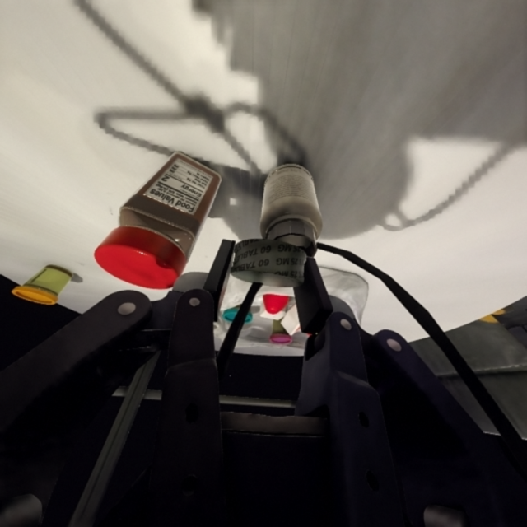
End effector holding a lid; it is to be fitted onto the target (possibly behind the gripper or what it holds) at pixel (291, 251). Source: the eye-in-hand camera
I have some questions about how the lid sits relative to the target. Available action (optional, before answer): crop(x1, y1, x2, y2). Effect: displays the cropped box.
crop(190, 140, 370, 320)
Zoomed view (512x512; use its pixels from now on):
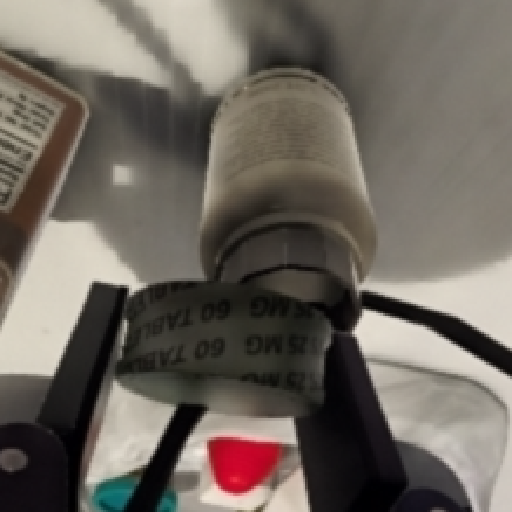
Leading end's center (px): [227, 323]
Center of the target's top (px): [288, 317]
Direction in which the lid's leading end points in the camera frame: [0.14, -0.95, 0.27]
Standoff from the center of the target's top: 15.6 mm
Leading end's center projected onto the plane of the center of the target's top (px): [230, 268]
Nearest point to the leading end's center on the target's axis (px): [291, 370]
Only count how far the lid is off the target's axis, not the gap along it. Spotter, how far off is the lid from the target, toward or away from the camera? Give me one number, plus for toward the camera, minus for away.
+15.8 mm
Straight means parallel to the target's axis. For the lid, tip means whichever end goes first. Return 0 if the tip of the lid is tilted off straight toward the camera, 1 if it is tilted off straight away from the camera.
0
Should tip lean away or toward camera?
away
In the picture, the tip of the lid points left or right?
right
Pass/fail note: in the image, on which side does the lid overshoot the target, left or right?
Left
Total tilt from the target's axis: 22°
